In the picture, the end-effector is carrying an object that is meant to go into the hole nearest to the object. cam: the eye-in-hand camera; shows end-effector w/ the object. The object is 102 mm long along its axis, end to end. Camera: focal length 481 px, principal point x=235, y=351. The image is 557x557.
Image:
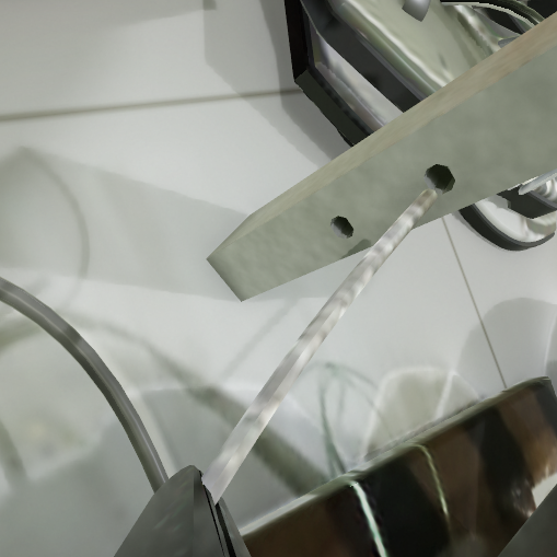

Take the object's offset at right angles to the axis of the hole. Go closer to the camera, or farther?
Farther.

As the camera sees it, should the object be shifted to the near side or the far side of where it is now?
the far side
